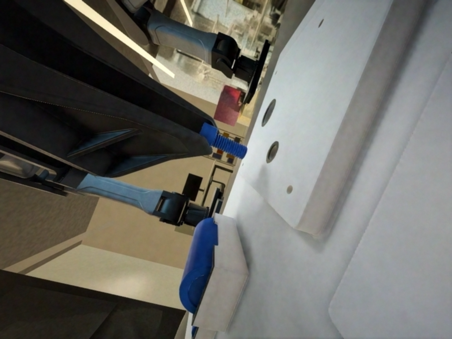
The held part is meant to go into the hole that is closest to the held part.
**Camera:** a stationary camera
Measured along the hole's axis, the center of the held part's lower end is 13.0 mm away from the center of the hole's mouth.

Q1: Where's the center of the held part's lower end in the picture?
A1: x=244, y=153

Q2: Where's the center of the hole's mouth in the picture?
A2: x=272, y=152

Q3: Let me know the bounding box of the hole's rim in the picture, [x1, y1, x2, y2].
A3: [267, 144, 276, 159]

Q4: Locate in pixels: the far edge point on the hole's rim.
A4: x=269, y=151

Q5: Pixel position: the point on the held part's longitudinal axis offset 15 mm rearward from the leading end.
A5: x=221, y=143

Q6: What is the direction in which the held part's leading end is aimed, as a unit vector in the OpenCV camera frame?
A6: [0.90, 0.37, 0.22]

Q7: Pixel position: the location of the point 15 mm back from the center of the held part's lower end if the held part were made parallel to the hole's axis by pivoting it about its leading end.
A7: x=220, y=144

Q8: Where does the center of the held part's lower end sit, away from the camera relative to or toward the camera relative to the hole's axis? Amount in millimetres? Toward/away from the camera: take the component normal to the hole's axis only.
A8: 6.7 mm away

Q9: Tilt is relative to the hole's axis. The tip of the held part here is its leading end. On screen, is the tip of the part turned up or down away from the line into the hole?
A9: down

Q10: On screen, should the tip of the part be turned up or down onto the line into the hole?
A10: up

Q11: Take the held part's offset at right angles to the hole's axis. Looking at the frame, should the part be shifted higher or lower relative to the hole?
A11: Higher

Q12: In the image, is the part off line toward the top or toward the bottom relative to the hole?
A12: Toward the bottom

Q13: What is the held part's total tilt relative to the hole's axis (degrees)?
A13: 7.6
